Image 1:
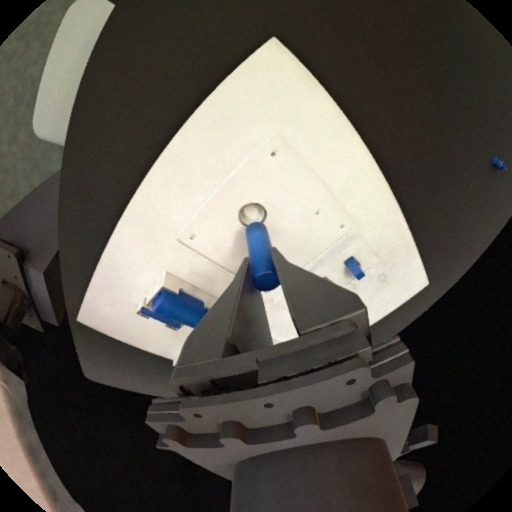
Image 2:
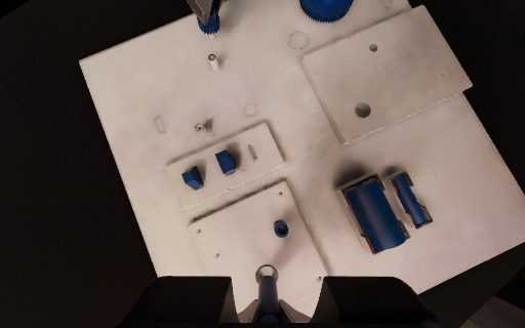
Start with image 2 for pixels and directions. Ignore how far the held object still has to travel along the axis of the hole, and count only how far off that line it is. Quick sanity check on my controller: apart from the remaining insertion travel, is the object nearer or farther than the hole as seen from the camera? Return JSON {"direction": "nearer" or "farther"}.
{"direction": "nearer"}
